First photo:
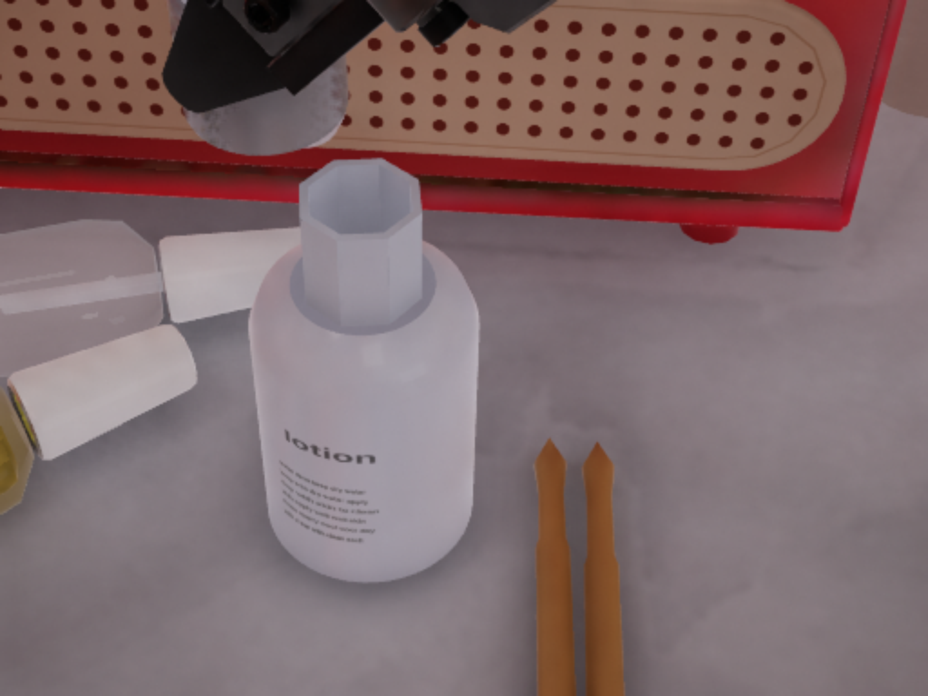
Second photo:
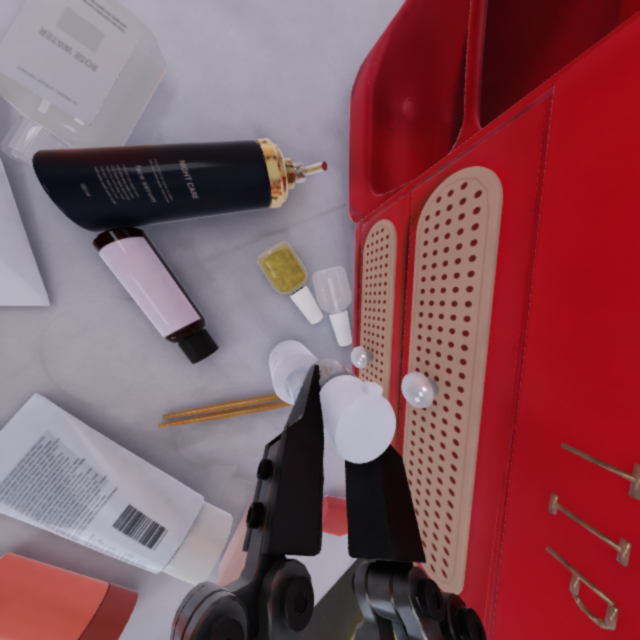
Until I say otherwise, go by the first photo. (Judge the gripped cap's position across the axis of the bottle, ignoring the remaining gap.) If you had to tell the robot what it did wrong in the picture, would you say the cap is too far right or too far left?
I'd say it's too far left.
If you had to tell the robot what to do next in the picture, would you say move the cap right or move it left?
I'd say move it right.
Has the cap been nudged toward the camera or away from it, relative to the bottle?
Away from it
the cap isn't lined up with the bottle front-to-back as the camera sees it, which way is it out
back, away from the camera
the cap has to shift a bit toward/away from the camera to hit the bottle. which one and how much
toward, 7 mm
